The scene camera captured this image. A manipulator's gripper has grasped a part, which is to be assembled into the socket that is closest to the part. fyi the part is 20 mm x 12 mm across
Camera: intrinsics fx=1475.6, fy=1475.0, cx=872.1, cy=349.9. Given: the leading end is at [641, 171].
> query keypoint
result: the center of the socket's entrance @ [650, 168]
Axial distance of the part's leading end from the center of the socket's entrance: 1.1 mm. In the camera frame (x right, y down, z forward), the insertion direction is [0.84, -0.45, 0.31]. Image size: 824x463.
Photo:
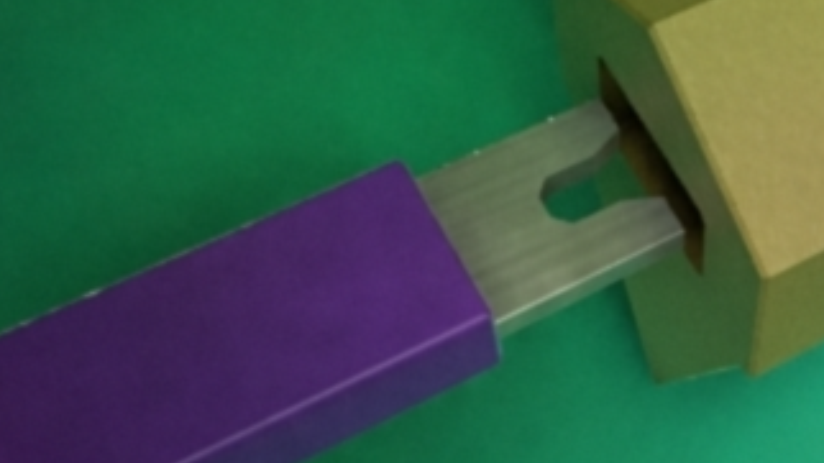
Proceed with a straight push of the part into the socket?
Yes. It's lined up and straight, so slide it straight in.

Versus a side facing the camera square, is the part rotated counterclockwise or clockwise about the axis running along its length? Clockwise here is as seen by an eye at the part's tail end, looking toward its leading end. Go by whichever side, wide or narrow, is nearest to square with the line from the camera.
Counterclockwise

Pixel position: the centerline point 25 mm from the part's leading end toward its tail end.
[417, 277]

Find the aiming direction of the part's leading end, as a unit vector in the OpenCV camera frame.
[0.83, -0.45, 0.32]

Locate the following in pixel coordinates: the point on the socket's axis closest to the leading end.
[641, 172]

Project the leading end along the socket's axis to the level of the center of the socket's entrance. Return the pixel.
[651, 167]
